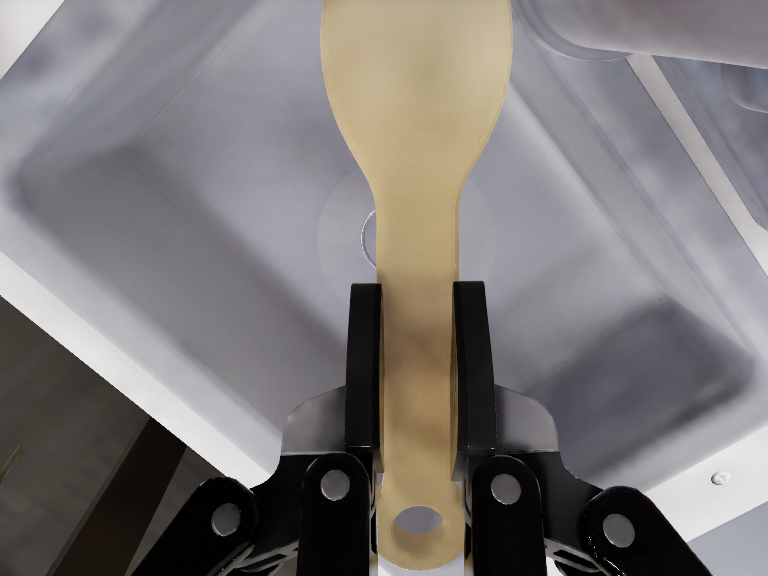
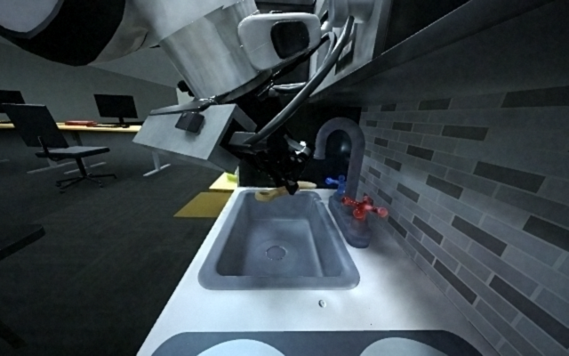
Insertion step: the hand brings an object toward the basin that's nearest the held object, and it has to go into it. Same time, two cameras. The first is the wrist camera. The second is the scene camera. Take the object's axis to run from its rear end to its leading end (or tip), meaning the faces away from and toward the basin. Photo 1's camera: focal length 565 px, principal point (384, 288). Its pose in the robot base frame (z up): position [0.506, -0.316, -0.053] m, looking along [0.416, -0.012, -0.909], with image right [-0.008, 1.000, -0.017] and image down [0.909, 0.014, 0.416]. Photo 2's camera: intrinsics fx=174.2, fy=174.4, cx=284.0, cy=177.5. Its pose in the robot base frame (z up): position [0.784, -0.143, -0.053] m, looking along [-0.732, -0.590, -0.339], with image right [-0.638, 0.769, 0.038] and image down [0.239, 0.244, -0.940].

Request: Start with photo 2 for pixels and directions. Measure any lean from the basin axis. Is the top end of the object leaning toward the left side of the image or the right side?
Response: Right side
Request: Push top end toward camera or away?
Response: toward
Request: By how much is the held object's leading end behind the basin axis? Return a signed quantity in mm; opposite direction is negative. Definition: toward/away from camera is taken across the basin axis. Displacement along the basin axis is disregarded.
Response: +20.3
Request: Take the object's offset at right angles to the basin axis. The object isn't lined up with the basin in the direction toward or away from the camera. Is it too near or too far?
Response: Too far
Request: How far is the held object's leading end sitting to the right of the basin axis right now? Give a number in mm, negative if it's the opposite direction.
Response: +15.8
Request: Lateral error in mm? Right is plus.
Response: 15.8 mm
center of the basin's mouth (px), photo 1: (408, 292)
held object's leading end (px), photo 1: (414, 277)
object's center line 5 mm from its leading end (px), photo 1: (415, 283)
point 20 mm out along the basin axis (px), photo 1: (409, 320)
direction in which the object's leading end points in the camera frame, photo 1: [0.03, -0.28, 0.96]
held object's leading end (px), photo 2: (290, 190)
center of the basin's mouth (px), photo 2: (279, 219)
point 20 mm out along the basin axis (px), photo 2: (280, 209)
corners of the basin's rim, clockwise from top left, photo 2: (245, 191), (312, 193), (349, 276), (209, 276)
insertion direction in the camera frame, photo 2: [-0.04, 0.94, 0.34]
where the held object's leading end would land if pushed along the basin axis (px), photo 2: (289, 213)
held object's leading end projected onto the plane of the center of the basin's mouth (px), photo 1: (409, 218)
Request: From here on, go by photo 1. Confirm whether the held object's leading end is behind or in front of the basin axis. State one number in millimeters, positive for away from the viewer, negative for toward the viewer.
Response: -25.7
